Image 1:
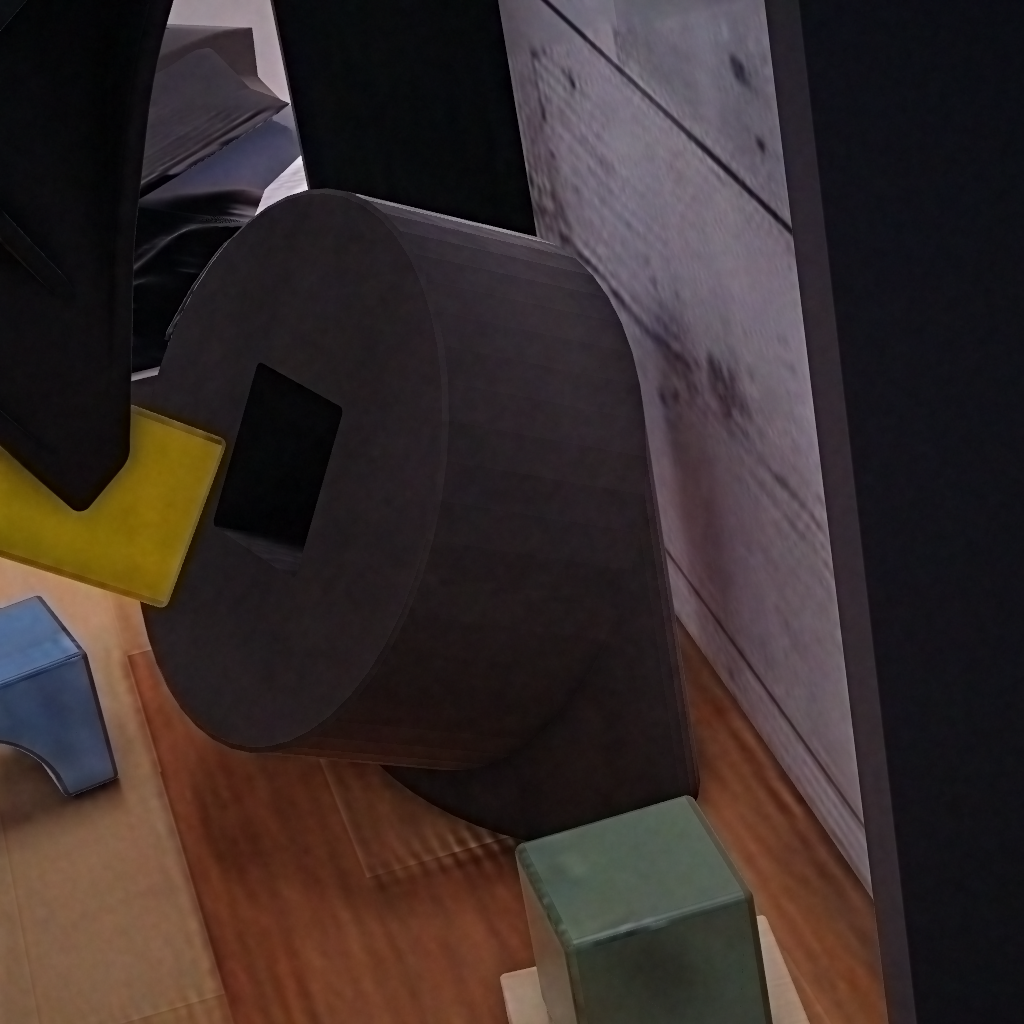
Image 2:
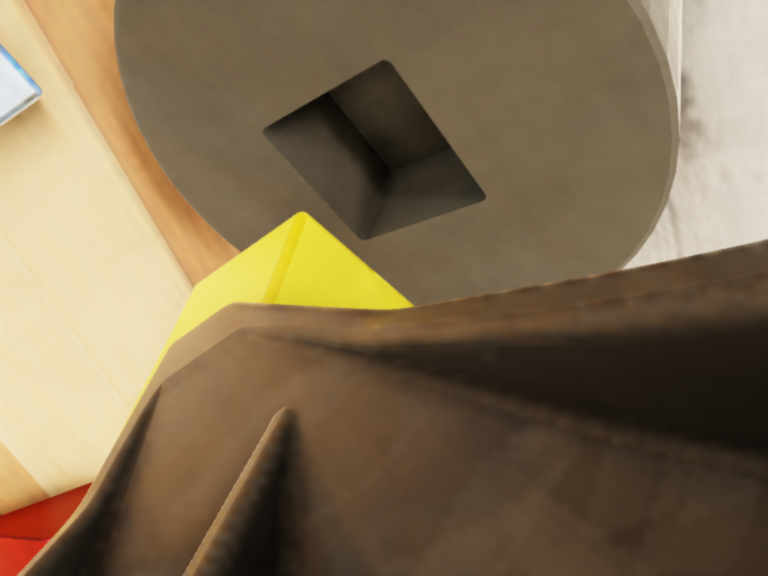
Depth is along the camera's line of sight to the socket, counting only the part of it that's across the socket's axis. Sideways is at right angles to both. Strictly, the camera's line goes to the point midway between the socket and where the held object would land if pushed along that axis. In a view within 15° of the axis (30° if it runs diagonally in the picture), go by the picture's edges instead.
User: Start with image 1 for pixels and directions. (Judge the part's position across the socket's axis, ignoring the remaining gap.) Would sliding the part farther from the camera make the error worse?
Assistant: No

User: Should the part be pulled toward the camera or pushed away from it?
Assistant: pushed

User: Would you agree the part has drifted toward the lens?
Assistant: Yes

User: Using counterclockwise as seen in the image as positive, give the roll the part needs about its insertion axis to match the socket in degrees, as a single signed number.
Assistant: -6

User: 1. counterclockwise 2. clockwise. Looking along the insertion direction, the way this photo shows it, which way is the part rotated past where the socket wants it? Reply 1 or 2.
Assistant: 1

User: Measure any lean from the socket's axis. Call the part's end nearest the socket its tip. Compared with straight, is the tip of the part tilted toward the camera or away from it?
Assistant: The tip is tilted 3° away from the camera.

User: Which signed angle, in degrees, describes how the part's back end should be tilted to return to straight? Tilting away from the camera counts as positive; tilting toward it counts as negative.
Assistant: +3°

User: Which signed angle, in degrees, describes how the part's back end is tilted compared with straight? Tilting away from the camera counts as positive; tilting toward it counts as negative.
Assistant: -3°

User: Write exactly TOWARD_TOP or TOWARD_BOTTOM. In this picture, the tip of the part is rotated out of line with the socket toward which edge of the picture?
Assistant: TOWARD_BOTTOM

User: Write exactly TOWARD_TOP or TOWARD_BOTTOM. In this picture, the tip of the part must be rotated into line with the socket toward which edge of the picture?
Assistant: TOWARD_TOP

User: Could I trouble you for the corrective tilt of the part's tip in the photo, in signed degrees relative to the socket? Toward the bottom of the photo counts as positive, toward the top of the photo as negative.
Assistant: -9°

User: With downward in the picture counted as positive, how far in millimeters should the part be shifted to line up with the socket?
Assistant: -10 mm
